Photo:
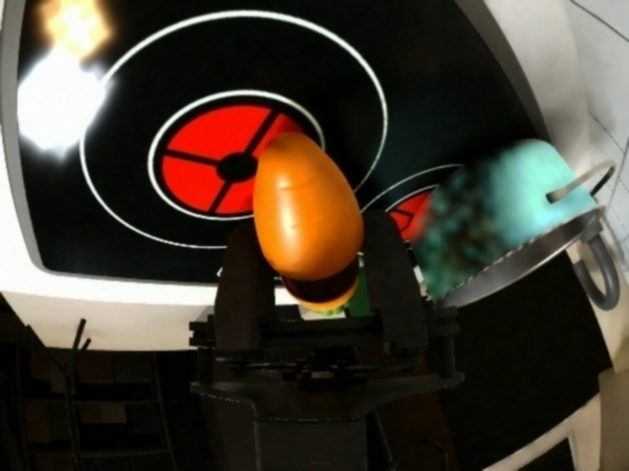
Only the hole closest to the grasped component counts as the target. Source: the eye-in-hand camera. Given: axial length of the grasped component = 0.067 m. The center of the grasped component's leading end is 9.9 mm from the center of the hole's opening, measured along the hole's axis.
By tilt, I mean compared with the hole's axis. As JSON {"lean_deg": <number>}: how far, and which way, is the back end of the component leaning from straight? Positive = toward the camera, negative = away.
{"lean_deg": -3}
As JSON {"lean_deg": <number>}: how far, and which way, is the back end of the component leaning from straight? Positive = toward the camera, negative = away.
{"lean_deg": -3}
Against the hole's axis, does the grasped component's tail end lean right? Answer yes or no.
yes
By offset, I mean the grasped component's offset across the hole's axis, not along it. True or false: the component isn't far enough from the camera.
True
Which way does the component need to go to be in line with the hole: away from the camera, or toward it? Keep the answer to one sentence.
It needs to go away from the camera.
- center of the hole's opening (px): (318, 264)
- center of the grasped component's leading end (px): (320, 259)
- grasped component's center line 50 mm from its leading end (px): (297, 183)
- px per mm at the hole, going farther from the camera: 2.0
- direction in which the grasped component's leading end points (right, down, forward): [0.15, 0.51, 0.85]
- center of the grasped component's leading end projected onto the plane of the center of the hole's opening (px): (323, 268)
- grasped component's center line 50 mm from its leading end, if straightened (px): (295, 191)
